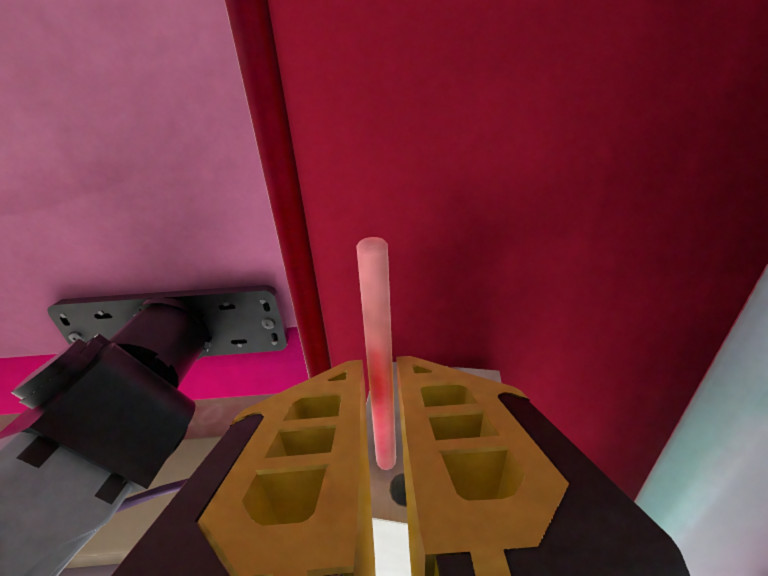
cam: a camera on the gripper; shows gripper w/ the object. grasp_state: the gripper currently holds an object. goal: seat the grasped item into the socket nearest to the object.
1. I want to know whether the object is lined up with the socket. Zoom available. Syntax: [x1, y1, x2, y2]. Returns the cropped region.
[310, 370, 460, 520]
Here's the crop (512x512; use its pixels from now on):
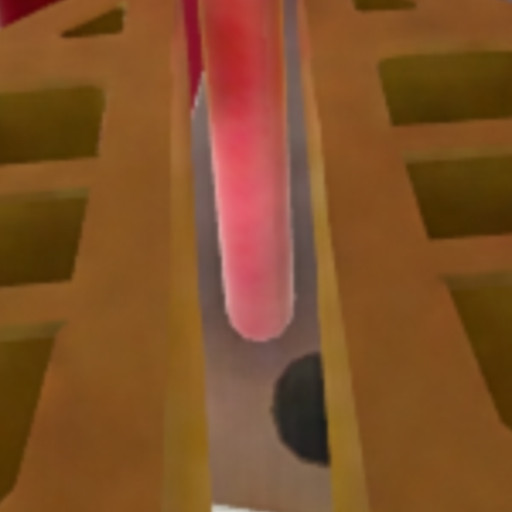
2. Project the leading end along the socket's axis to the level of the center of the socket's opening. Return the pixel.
(262, 330)
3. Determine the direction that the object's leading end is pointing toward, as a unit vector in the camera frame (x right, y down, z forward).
[0.04, 0.86, 0.50]
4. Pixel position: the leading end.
(260, 307)
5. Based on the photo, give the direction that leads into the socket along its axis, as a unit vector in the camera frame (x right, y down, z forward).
[0.05, 0.86, 0.50]
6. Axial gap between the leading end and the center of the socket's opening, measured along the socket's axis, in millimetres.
4.1 mm
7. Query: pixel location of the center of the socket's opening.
(320, 407)
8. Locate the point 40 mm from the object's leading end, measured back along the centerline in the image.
(241, 23)
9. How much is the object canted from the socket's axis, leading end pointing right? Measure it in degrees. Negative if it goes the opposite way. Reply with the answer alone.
0
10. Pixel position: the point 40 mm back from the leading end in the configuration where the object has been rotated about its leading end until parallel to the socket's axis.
(237, 23)
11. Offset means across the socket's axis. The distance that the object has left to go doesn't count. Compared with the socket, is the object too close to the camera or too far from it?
Too far
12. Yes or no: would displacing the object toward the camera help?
Yes
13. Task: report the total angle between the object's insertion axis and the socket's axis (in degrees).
0°
